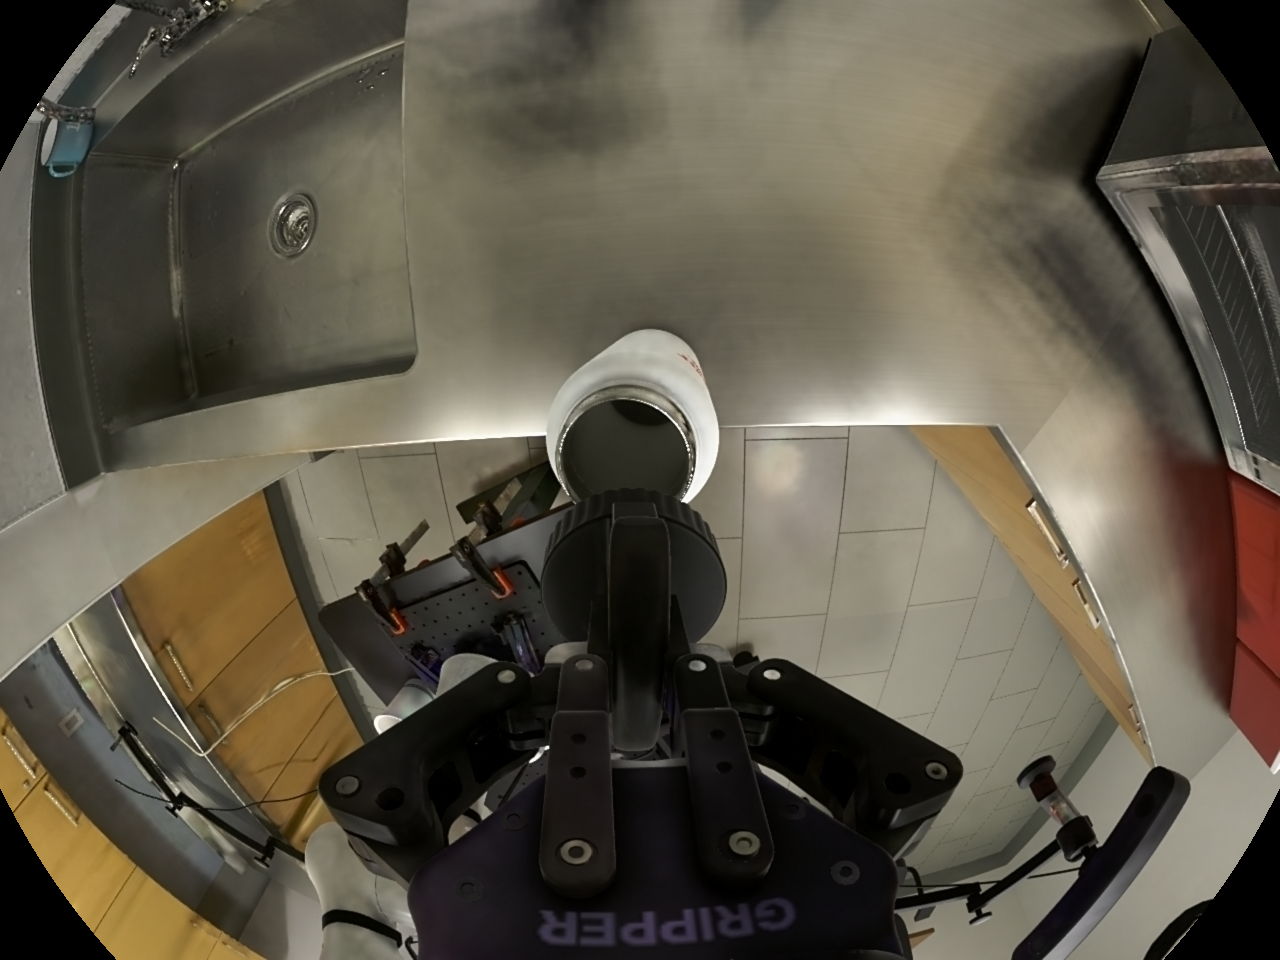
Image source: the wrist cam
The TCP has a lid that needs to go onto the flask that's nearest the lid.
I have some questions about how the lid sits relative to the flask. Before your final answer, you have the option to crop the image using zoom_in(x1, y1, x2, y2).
zoom_in(340, 270, 850, 780)
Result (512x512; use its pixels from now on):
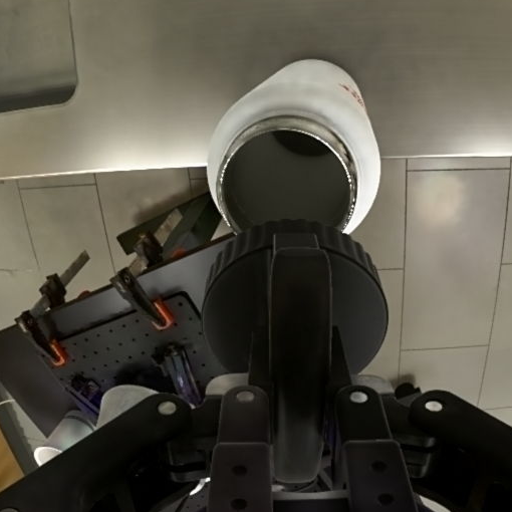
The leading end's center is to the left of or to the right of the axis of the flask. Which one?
Right
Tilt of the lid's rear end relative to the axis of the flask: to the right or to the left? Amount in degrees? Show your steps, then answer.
Leading end at [293, 296]
50 mm back along its center line: [294, 380]
If it were straight, that would be at [279, 378]
The difference has a component of 15.3 px to the right
At about 3.22 px/mm, that's 15.3 / 3.22 = 4.8 mm
Its rear end leans asin(4.8 / 50) = 6° that way, so its leading end points to the left
Answer: 6° right
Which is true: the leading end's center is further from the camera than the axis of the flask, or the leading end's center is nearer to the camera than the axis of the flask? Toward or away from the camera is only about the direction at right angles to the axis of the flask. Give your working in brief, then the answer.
Leading end at [293, 296], flask at [285, 194]
Gap along the axis ≈ 36.6 mm
Pushed straight on, it lands at [300, 255]
Its miss has a component of 56.5 px further from the camera
Scale that way ≈ 2.03 px/mm
Offset = 56.5 / 2.03 = 27.8 mm
Answer: Further
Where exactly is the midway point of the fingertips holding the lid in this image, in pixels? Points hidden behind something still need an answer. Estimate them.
[295, 352]
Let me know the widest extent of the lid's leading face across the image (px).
173
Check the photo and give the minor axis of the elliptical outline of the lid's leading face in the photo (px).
145
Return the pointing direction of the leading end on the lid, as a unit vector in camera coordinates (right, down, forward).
[-0.02, -0.38, 0.93]
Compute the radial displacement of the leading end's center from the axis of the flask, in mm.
30.7
